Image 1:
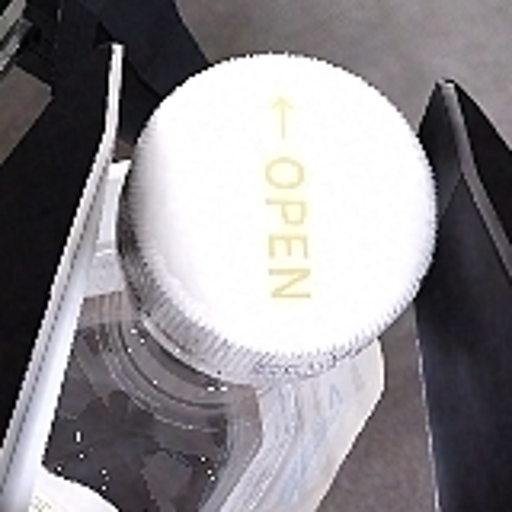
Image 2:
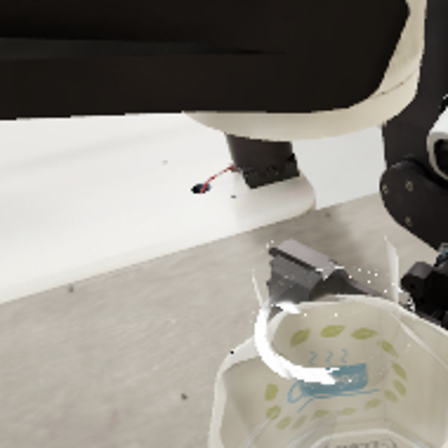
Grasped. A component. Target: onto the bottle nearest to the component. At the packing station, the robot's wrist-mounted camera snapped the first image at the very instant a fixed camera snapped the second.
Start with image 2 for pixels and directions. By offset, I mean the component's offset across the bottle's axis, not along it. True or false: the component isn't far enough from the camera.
False
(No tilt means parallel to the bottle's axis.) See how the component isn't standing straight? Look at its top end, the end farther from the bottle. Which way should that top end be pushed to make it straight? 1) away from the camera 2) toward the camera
1
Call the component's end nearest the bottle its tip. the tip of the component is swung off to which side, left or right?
left
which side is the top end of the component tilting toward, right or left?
right
